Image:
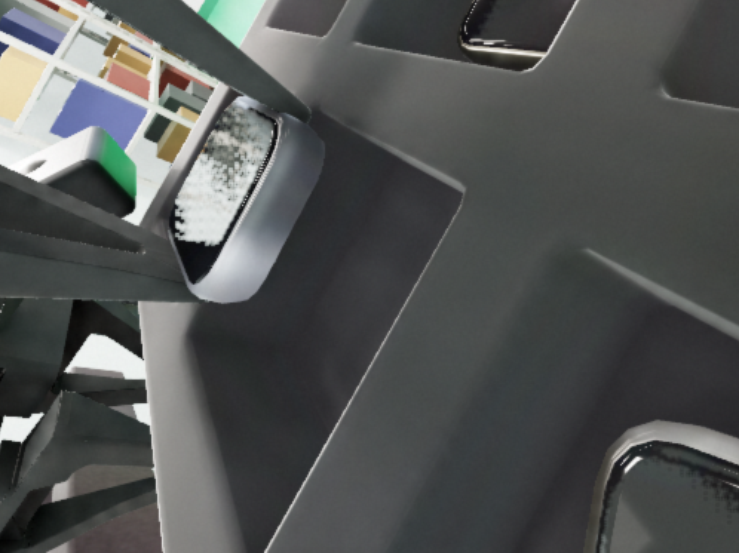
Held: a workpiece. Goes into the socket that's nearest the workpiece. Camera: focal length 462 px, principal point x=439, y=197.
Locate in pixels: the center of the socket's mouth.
x=287, y=281

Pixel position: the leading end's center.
x=266, y=200

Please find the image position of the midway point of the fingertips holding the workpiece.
x=262, y=202

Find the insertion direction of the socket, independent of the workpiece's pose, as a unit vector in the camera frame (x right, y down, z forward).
[0.67, 0.37, 0.64]

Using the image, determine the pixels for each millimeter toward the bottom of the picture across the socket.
5.8

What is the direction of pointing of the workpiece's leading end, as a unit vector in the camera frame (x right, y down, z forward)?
[0.67, 0.36, 0.65]

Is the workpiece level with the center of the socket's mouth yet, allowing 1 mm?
yes

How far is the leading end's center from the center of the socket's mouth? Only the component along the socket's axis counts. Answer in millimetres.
1 mm

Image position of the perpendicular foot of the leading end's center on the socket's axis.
x=283, y=280

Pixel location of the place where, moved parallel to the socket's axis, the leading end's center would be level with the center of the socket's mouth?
x=270, y=201

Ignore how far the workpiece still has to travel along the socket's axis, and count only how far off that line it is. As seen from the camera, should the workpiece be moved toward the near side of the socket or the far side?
near

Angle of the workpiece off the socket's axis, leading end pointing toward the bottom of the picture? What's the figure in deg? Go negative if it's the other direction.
0

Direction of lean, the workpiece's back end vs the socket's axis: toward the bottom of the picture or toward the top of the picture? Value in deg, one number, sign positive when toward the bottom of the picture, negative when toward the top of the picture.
0

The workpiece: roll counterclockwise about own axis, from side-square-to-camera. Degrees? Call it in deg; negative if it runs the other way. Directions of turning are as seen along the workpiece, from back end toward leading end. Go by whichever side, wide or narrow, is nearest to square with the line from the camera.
-10
